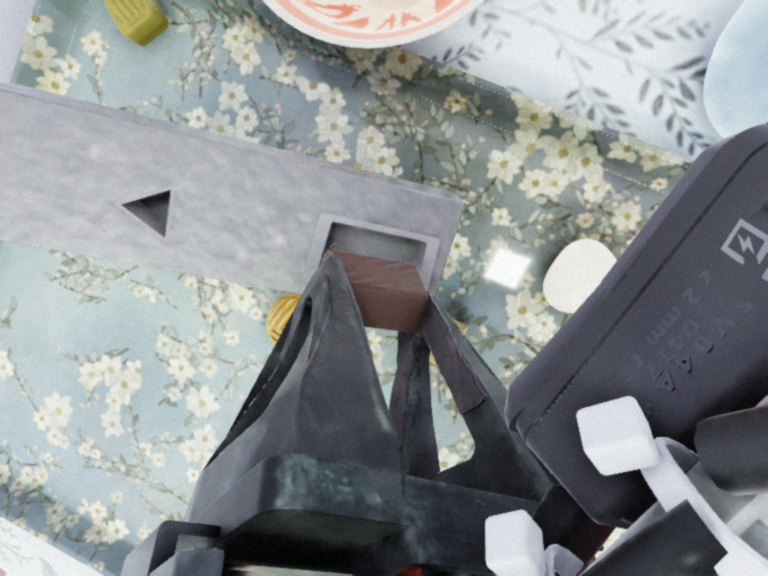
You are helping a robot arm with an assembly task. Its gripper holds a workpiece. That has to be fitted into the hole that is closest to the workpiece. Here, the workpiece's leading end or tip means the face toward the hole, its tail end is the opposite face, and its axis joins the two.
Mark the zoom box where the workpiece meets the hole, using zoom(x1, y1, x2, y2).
zoom(300, 120, 540, 360)
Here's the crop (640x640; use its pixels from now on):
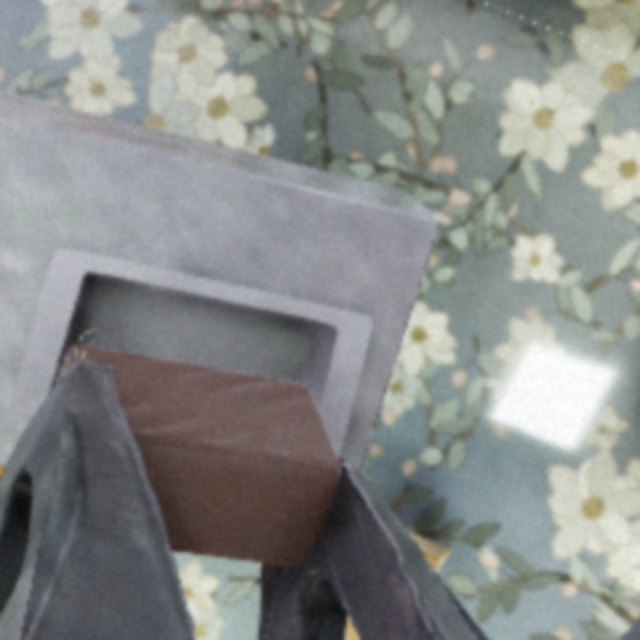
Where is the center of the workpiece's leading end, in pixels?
(175, 405)
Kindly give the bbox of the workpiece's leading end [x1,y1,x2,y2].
[39, 341, 299, 468]
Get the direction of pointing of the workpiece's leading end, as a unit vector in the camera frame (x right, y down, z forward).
[-0.17, -0.57, 0.80]
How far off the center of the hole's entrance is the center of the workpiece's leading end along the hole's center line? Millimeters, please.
10.9 mm
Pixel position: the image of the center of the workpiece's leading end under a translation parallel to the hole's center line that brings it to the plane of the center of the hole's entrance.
(165, 377)
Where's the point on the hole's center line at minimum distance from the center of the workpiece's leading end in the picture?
(209, 391)
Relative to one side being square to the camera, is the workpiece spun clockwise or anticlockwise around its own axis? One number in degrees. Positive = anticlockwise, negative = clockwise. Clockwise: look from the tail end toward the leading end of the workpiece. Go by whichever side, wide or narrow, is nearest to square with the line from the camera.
-28.5
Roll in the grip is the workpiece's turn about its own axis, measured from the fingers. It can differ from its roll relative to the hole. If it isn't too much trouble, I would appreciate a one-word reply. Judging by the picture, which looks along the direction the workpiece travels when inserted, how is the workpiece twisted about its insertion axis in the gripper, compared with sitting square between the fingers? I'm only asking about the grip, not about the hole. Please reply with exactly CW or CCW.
CCW
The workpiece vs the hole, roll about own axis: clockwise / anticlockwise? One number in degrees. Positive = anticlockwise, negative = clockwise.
-0.3
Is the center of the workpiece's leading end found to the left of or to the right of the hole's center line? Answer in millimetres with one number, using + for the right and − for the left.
-4.8
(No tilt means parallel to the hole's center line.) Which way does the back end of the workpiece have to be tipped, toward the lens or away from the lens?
Toward the lens
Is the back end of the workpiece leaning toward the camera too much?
No
